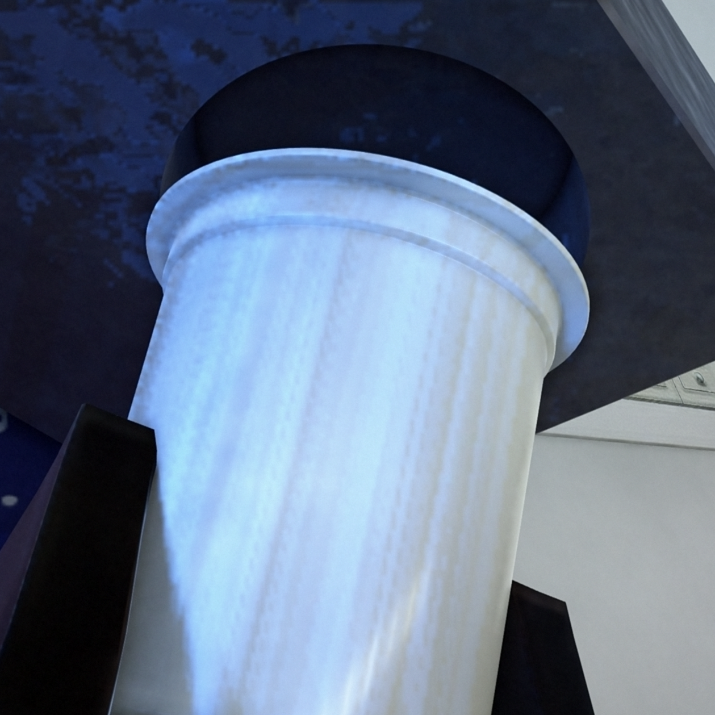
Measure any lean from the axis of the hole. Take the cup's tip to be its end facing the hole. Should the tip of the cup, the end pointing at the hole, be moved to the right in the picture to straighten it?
No
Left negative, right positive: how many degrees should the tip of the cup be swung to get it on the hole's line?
-5°
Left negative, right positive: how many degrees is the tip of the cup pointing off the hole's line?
5°
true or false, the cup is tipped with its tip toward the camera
true
